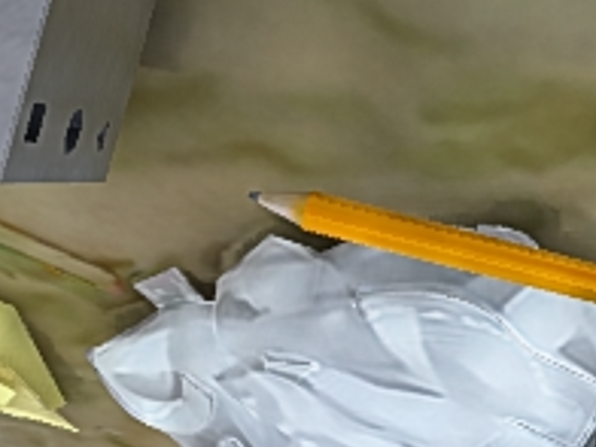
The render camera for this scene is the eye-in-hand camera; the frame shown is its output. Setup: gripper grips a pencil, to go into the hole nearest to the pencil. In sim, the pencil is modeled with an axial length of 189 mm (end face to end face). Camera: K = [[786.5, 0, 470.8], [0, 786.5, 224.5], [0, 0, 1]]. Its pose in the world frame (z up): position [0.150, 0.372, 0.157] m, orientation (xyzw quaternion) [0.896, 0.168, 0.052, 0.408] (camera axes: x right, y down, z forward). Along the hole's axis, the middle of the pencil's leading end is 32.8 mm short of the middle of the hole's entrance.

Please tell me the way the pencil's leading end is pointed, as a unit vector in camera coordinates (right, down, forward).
[-0.96, -0.25, -0.10]
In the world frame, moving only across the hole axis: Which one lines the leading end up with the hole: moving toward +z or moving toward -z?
-z
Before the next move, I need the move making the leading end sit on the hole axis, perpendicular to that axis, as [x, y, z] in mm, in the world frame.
[0.0, 1.6, -2.4]
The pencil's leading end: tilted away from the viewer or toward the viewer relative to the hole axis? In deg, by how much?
Away, 7°
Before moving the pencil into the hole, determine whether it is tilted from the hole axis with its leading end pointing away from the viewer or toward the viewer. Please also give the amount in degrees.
Away, 7°
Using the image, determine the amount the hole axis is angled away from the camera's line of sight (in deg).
76°
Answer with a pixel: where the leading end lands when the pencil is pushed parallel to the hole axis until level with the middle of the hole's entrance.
(68, 146)
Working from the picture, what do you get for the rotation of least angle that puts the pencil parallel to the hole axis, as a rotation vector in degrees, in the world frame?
[0, 4, -6]
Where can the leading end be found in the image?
(249, 194)
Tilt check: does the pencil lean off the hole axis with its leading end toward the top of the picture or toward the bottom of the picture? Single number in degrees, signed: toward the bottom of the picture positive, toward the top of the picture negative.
1
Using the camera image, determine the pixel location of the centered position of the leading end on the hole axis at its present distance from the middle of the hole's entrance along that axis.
(253, 180)
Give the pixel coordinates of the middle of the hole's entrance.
(73, 131)
